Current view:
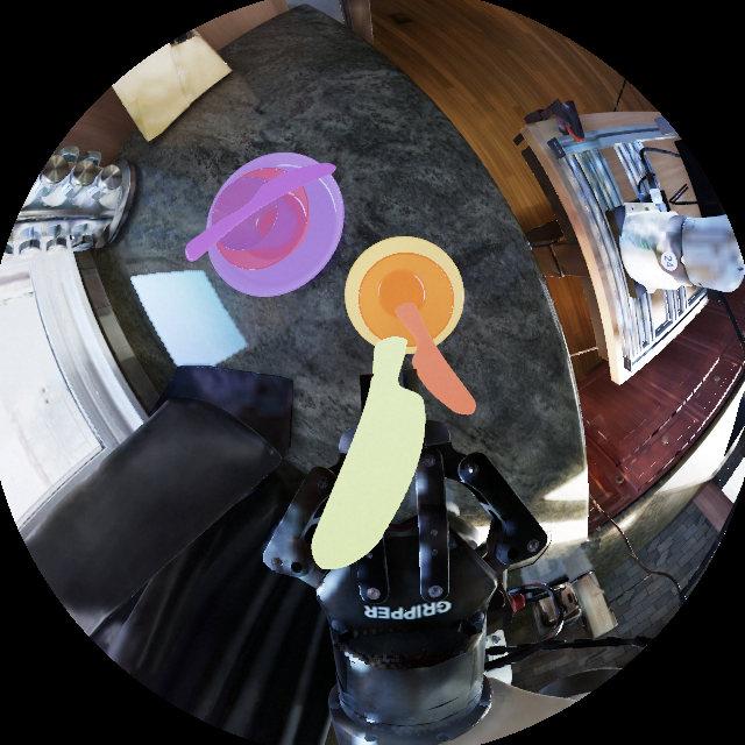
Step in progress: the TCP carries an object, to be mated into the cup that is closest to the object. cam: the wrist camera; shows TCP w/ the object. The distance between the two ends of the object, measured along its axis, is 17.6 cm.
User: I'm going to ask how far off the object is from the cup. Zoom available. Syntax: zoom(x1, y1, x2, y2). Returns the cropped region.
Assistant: zoom(250, 180, 540, 470)
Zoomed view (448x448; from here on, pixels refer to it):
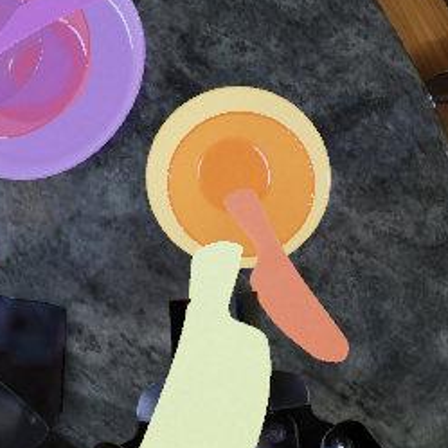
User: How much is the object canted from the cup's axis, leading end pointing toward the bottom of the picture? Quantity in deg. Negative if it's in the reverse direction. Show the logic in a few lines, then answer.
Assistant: Leading end at (219, 245)
50 mm back along its center line: (214, 274)
If it were straight, that would be at (222, 275)
The difference has a component of 0.1 px toward the top of the picture
At about 2.53 px/mm, that's 0.1 / 2.53 = 0.0 mm
Its rear end leans asin(0.0 / 50) = 0° that way
=> 0
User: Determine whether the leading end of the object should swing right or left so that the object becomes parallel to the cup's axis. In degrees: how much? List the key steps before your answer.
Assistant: Leading end at (219, 245)
50 mm back along its center line: (214, 274)
If it were straight, that would be at (222, 275)
The difference has a component of 8.1 px left
At about 2.65 px/mm, that's 8.1 / 2.65 = 3.1 mm
Its rear end leans asin(3.1 / 50) = 4° that way, so its leading end points right
=> left, 4°
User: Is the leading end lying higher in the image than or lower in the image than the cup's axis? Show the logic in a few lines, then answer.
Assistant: Leading end at (219, 245), cup at (241, 185)
Gap along the axis ≈ 12.1 mm
Pushed straight in, it lands at (219, 239)
Its miss has a component of 54.4 px toward the bottom of the picture
Scale that way ≈ 1.92 px/mm
Offset = 54.4 / 1.92 = 28.3 mm
=> lower
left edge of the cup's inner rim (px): (170, 185)
